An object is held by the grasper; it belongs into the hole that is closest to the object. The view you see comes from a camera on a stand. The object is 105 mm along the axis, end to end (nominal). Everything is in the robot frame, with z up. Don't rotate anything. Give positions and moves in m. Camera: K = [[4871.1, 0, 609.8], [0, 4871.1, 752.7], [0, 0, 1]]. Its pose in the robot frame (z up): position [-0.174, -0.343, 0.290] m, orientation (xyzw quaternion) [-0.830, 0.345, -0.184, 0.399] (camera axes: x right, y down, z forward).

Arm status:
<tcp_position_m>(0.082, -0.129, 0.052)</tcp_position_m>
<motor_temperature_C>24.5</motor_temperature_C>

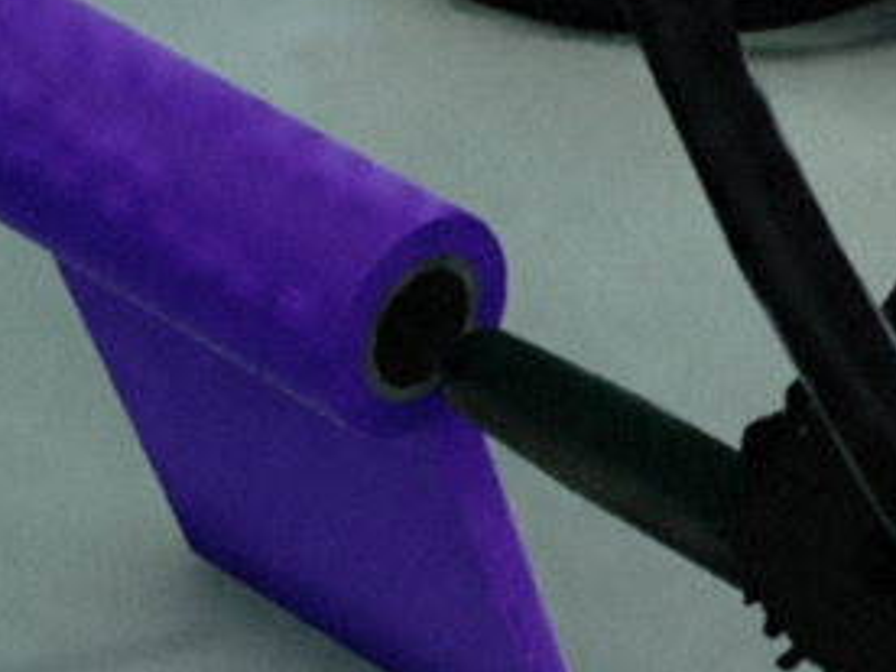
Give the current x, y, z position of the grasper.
(0.082, -0.129, 0.052)
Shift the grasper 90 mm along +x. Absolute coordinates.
(0.172, -0.129, 0.052)
